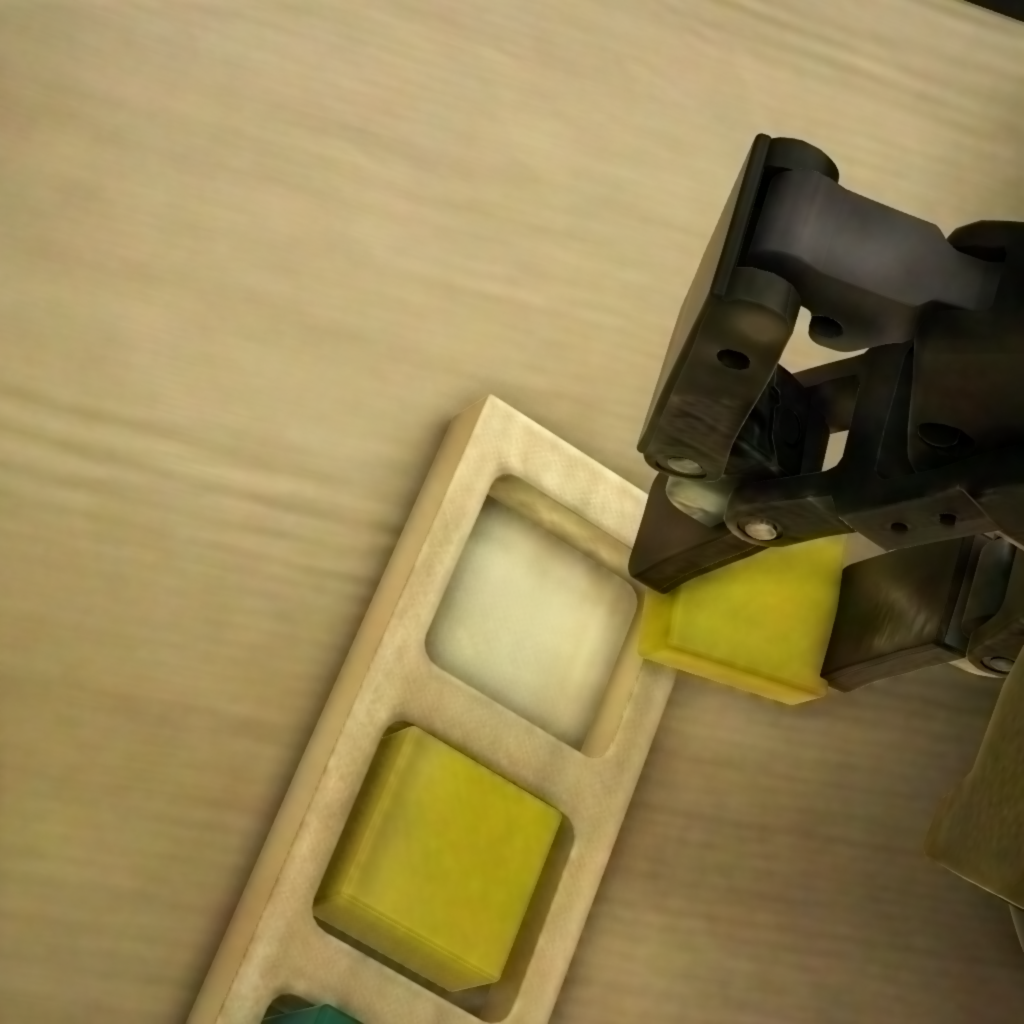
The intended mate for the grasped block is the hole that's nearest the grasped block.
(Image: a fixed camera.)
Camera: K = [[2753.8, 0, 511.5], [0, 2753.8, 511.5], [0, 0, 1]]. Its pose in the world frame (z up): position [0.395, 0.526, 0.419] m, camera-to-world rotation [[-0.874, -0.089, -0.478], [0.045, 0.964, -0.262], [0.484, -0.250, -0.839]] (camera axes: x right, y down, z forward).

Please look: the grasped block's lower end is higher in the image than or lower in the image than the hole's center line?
lower
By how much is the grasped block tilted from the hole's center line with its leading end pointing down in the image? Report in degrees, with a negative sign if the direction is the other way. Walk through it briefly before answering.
Leading end at [726, 593]
10 mm back along its center line: [759, 582]
If it were straight, that would be at [758, 580]
The difference has a component of 2.0 px down in the image
At about 5.93 px/mm, that's 2.0 / 5.93 = 0.3 mm
Its rear end leans asin(0.3 / 10) = 2° that way, so its leading end points up in the image
Answer: -2
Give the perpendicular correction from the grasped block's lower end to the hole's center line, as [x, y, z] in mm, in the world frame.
[22.4, 0.5, 0.0]
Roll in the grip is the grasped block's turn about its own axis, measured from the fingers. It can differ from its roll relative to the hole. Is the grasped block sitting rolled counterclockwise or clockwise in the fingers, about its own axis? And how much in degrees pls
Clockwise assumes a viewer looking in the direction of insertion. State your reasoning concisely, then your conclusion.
Across its leading end, its midline runs from [714, 682] to [738, 507]
Square in the fingers, that would run from [700, 676] to [751, 512]
So it's rolled about 10° counterclockwise
Answer: counterclockwise, 10°
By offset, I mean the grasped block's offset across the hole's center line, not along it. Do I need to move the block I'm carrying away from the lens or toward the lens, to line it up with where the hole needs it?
I need to move it toward the lens.
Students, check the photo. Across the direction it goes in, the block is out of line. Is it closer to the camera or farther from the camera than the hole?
Farther
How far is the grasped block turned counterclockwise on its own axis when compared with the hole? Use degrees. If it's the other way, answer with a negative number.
14
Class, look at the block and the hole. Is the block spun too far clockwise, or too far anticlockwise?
anticlockwise
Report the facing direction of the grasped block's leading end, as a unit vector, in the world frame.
[0.00, -0.04, -1.00]
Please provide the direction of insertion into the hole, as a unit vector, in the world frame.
[0.00, 0.00, -1.00]
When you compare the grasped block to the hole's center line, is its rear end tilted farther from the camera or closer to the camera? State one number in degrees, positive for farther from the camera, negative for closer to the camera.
-1
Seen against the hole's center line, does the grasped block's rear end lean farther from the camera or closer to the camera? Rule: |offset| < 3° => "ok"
ok
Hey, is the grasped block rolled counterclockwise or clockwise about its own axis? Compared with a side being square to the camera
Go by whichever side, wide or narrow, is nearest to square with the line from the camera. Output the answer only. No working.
clockwise
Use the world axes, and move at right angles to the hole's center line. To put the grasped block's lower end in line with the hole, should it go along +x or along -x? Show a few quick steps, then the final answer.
Move down in the image ≈ -8.5 mm, along [-0.40, 0.92, 0.00]
Move farther from the camera ≈ -20.8 mm, along [-0.92, -0.40, 0.00]
x: -8.5 × -0.4 + -20.8 × -0.92 = 22.5 mm
Answer: +x
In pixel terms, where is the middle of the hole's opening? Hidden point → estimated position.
[551, 614]
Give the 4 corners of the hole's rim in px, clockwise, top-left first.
[499, 464], [676, 577], [604, 766], [418, 654]
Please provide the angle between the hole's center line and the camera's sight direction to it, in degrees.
33°
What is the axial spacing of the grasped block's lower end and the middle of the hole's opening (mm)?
21.4 mm
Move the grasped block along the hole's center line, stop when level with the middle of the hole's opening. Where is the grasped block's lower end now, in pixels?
[660, 620]
